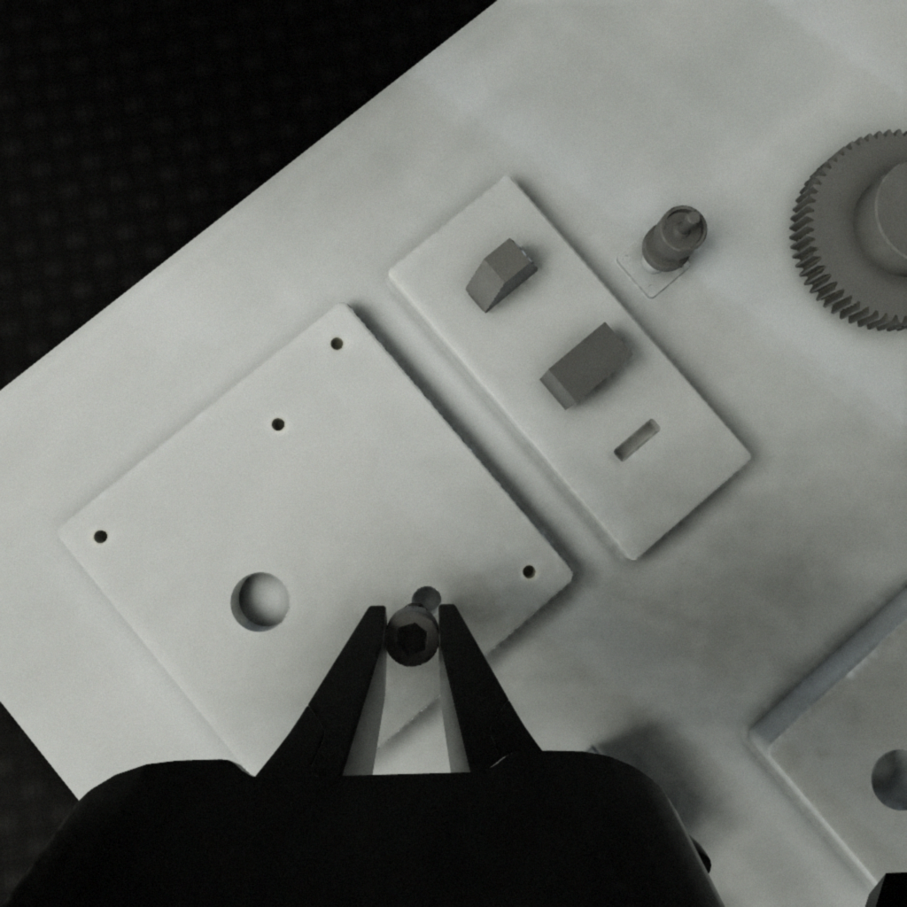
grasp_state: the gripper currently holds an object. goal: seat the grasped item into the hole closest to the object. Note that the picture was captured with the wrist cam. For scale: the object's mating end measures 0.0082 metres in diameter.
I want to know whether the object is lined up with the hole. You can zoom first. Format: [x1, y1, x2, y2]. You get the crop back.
[350, 560, 450, 660]
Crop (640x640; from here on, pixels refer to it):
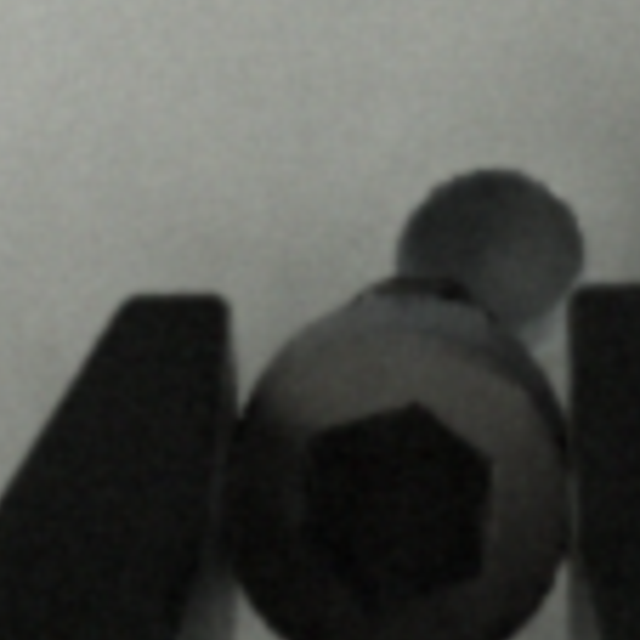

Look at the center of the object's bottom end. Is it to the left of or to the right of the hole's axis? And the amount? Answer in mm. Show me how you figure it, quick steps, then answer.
Leading end at [414, 367], hole at [492, 268]
Gap along the axis ≈ 11.0 mm
Pushed straight in, it lands at [423, 322]
Its miss has a component of 68.7 px to the left
Scale that way ≈ 21.54 px/mm
Offset = 68.7 / 21.54 = 3.2 mm
=> 3.2 mm left

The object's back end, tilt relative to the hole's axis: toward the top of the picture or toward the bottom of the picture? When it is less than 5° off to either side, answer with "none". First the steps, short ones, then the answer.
Leading end at [414, 367]
20 mm back along its center line: [402, 461]
If it were straight, that would be at [395, 466]
The difference has a component of 5.0 px toward the top of the picture
At about 26.29 px/mm, that's 5.0 / 26.29 = 0.2 mm
Its back end leans asin(0.2 / 20) = 1° that way, so its leading end points toward the bottom of the picture
=> none
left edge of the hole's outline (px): [396, 268]
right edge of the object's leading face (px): [510, 366]
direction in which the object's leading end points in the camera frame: [-0.04, 0.08, 1.00]
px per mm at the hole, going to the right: 21.5
